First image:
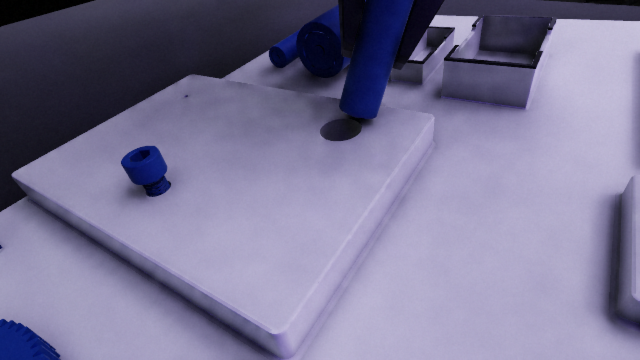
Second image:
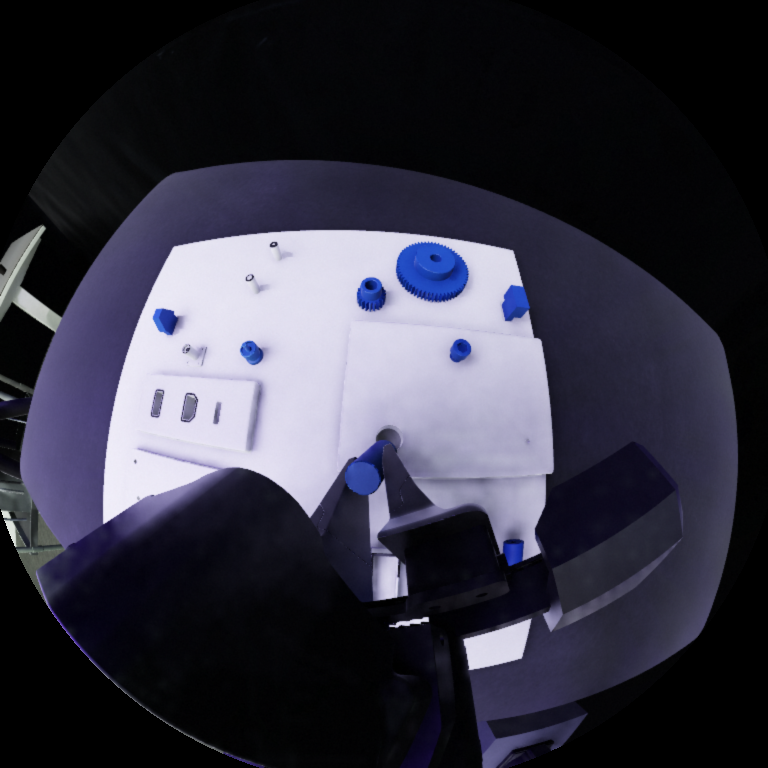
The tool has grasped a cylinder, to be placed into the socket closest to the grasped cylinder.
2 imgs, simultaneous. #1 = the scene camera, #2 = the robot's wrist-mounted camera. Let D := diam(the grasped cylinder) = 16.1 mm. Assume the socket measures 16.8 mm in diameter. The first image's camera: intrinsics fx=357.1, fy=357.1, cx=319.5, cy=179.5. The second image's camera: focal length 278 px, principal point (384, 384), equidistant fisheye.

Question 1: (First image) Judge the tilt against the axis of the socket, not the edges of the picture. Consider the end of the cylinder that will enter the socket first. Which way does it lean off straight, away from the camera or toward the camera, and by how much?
Toward the camera, 8.5°
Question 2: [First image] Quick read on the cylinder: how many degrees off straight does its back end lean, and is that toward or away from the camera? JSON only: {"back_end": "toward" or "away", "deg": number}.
{"back_end": "away", "deg": 8.5}
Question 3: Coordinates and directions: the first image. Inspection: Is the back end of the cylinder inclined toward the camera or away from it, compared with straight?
The back end is inclined 8.5° away from the camera.
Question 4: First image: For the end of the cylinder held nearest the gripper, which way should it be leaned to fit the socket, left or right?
left
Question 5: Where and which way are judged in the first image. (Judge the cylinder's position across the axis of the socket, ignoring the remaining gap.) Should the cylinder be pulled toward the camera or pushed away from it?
pulled
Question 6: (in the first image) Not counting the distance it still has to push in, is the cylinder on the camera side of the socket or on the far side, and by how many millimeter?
On the far side, 6.2 mm.
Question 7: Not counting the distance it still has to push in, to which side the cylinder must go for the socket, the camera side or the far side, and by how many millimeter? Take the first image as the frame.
To the camera side, 6.2 mm.
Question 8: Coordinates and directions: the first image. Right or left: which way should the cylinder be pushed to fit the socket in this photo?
It should be pushed to the left.
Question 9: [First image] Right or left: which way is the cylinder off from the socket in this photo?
It's off to the right.
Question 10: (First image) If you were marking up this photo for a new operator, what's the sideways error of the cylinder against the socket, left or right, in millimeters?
Right, 7.6 mm
